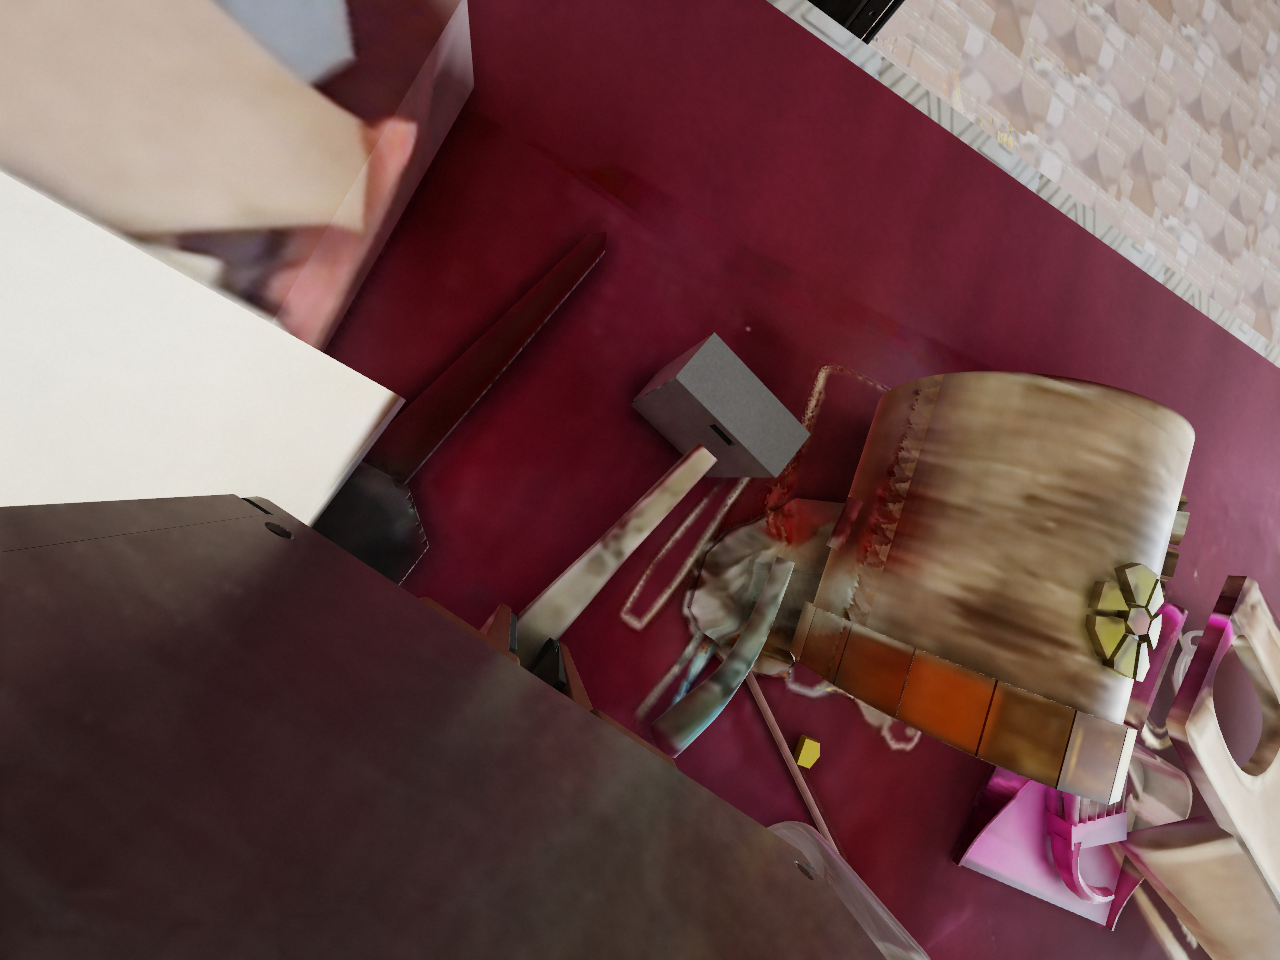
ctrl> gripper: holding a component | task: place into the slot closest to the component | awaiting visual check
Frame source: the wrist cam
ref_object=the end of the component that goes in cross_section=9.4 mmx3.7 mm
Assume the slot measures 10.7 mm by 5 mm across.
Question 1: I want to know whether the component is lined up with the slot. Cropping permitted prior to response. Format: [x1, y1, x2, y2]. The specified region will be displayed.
[630, 400, 750, 520]
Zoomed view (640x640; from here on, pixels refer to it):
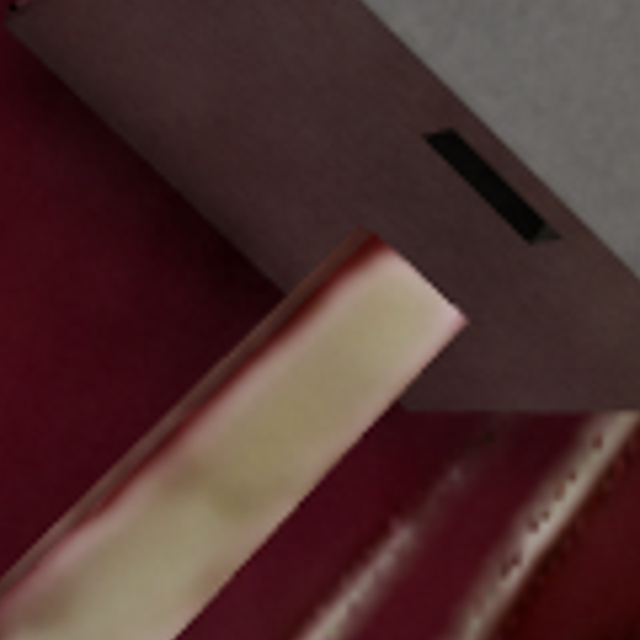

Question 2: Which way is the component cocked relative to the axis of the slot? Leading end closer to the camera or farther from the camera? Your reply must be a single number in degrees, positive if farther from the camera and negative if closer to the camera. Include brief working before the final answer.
If it were straight, the component would be seen about 72° from end-on
It's seen about 86° from end-on
Its back end leans 86 - 72 = 14° farther from the camera, so its leading end points closer to the camera
Answer: -14

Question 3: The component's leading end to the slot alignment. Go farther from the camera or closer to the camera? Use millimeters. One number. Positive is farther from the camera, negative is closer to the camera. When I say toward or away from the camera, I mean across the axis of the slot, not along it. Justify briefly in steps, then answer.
Leading end at (414, 271), slot at (491, 187)
Gap along the axis ≈ 8.5 mm
Pushed straight in, it lands at (492, 176)
Its miss has a component of 9.4 px closer to the camera
Scale that way ≈ 5.48 px/mm
Offset = 9.4 / 5.48 = 1.7 mm
Answer: 1.7

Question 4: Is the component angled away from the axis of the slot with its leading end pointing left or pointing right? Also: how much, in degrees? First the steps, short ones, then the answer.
Leading end at (414, 271)
20 mm back along its center line: (204, 491)
If it were straight, that would be at (224, 502)
The difference has a component of 22.2 px left
At about 15.37 px/mm, that's 22.2 / 15.37 = 1.4 mm
Its back end leans asin(1.4 / 20) = 4° that way, so its leading end points right
Answer: right, 4°
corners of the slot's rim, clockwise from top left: (420, 136), (453, 128), (564, 239), (529, 244)
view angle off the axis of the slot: 69°
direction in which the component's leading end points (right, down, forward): [0.68, -0.73, -0.08]
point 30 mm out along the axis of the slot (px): (212, 528)
